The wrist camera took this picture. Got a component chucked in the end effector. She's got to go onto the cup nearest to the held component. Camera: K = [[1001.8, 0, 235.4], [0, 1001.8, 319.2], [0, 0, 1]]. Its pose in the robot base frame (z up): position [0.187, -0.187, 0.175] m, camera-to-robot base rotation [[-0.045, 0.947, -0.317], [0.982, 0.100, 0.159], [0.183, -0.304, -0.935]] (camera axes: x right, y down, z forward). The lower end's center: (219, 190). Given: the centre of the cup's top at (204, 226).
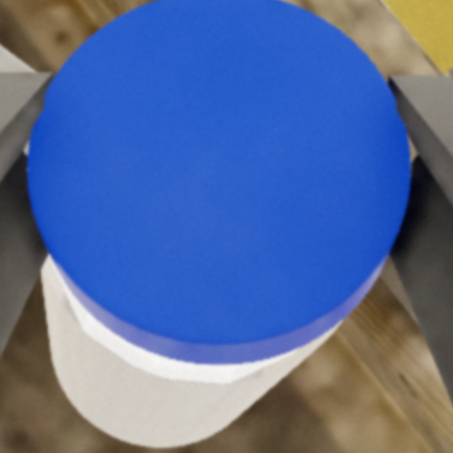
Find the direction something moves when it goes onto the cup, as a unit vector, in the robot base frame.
[0.00, 0.00, -1.00]
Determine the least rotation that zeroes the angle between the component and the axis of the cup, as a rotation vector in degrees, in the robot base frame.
[-10, -3, 0]
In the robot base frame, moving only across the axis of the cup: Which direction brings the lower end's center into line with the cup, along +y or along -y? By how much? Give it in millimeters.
-y, 1 mm
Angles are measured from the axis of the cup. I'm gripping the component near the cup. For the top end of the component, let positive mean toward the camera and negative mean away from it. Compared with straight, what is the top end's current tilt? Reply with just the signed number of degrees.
6
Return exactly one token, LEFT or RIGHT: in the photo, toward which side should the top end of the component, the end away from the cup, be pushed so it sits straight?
RIGHT
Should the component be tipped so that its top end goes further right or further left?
right
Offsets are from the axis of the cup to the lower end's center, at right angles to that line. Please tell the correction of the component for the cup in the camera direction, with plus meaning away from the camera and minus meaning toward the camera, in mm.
-3 mm
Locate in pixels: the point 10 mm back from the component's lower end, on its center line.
(219, 157)
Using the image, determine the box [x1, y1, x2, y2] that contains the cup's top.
[54, 94, 346, 369]
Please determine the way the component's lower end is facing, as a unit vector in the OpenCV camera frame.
[-0.01, 0.27, 0.96]
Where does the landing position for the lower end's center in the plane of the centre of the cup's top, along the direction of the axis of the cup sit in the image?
(212, 209)
